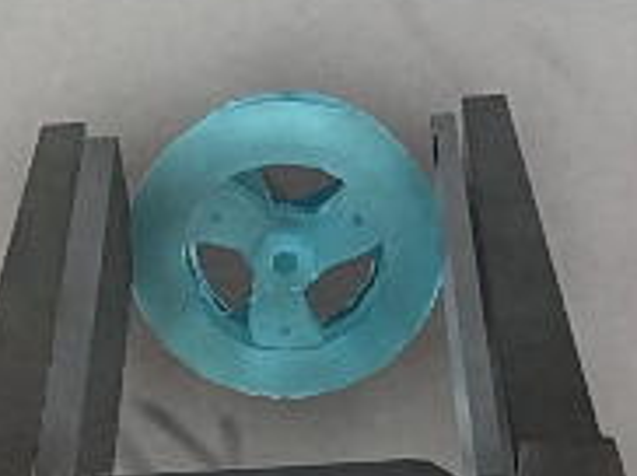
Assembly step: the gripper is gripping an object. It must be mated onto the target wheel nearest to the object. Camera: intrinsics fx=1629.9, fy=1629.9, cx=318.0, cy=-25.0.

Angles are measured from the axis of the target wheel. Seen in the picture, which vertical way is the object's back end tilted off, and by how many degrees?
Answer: Down, 25°
